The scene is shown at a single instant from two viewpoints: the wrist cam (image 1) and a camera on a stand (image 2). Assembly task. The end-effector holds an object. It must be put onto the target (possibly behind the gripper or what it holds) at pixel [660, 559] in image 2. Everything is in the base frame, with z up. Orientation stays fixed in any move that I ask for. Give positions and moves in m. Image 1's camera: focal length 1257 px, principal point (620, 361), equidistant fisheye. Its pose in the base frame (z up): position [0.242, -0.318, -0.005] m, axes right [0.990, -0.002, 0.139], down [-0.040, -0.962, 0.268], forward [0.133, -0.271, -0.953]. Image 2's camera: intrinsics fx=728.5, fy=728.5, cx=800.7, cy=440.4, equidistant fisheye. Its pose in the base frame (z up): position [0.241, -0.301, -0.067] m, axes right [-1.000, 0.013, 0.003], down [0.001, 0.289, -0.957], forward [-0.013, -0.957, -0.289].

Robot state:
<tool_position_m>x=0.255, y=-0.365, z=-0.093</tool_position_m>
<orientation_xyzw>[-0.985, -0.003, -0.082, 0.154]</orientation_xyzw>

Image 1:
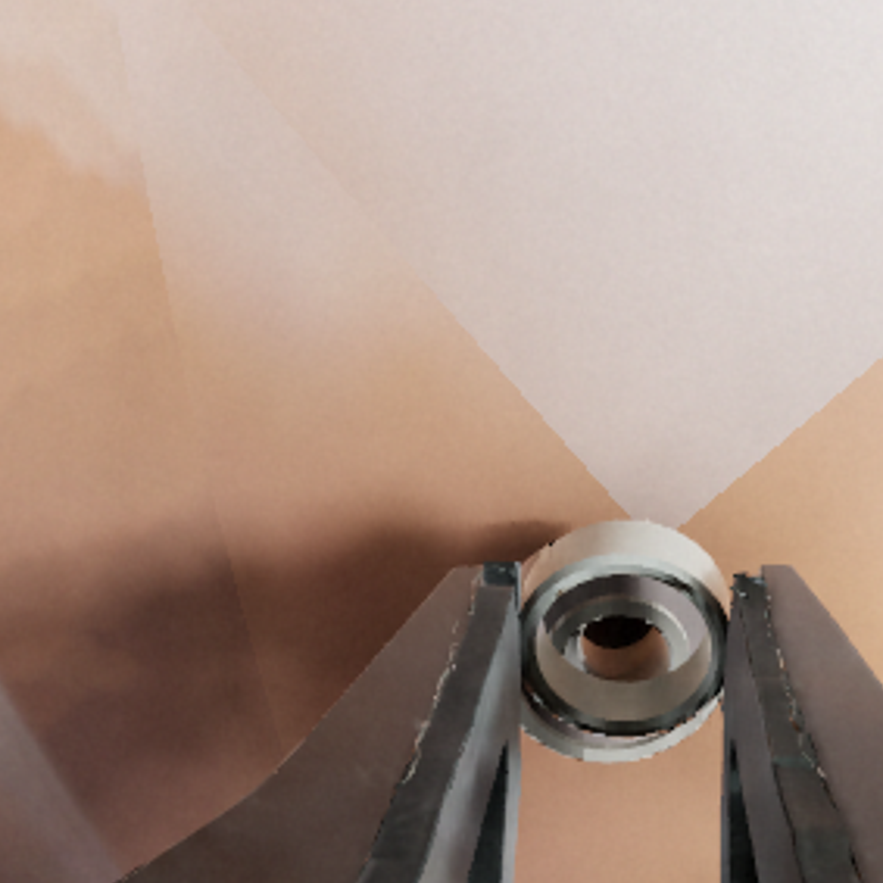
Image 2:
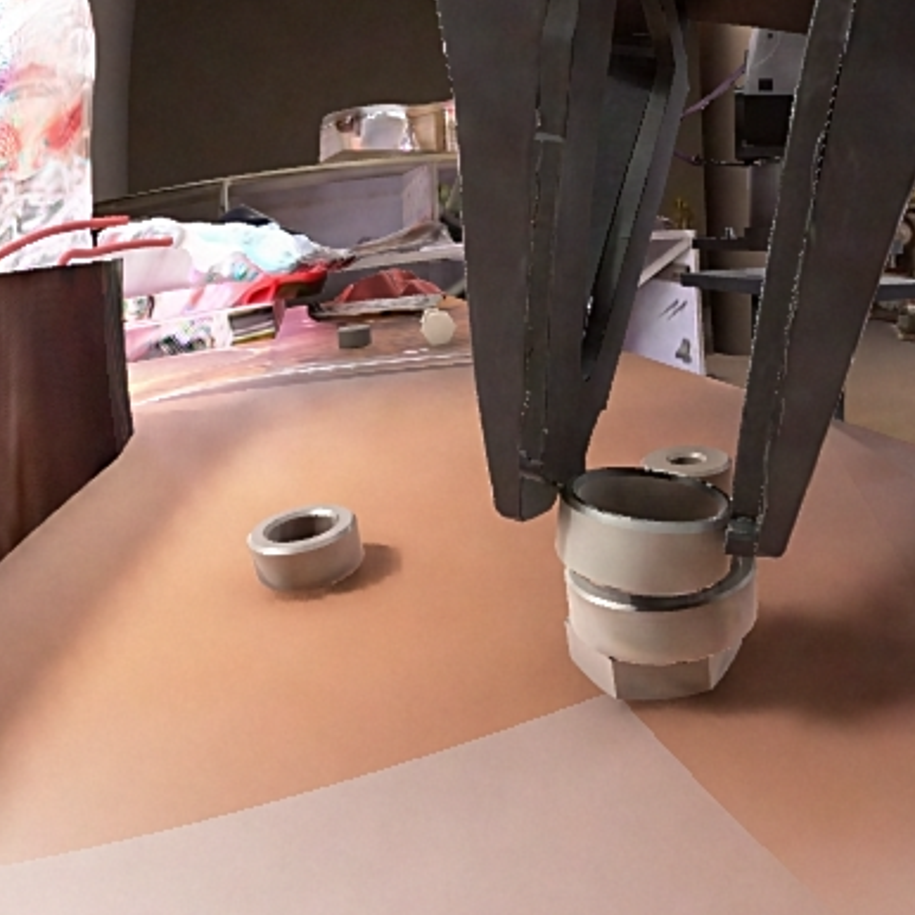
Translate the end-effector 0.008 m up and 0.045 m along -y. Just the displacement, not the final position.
x=0.000, y=-0.045, z=0.008
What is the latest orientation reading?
[-0.985, -0.003, -0.082, 0.154]
